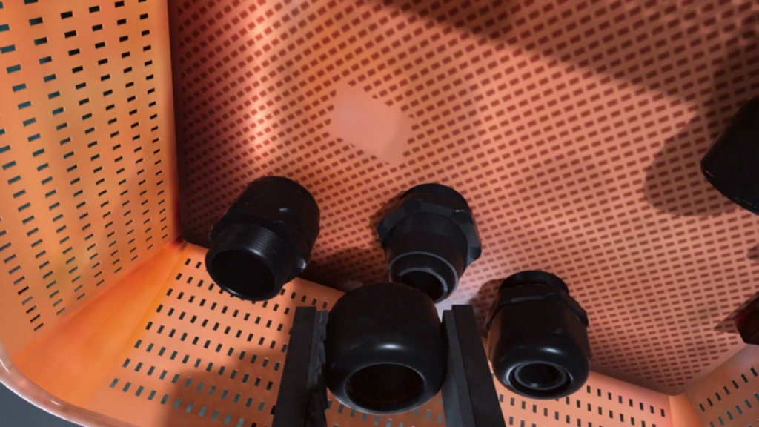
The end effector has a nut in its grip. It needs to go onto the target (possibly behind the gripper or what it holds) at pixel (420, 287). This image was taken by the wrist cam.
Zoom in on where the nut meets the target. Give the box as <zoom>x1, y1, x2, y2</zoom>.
<zoom>300, 227, 500, 427</zoom>
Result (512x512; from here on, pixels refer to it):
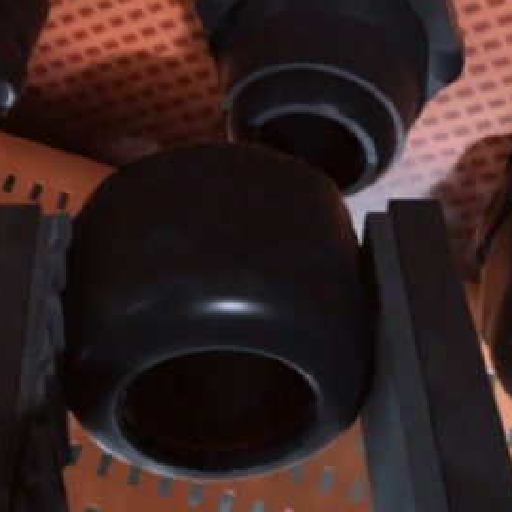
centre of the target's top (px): [307, 154]
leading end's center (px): [213, 239]
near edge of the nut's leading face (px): [228, 138]
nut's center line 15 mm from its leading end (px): [216, 331]
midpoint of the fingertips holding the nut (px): [214, 279]
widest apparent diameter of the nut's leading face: 280 px
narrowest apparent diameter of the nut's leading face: 190 px
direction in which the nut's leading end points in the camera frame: [-0.02, -0.58, 0.81]
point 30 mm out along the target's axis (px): [277, 330]
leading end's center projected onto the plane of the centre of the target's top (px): [233, 155]
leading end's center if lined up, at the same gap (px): [292, 241]
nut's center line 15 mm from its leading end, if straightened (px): [190, 332]
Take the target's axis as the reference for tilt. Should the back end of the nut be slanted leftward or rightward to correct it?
It should be slanted leftward.
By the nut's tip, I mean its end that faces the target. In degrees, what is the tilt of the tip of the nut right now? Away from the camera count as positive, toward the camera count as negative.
+4°
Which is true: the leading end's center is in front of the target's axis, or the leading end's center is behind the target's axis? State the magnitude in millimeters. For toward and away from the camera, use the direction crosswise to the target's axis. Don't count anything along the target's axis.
3 mm behind
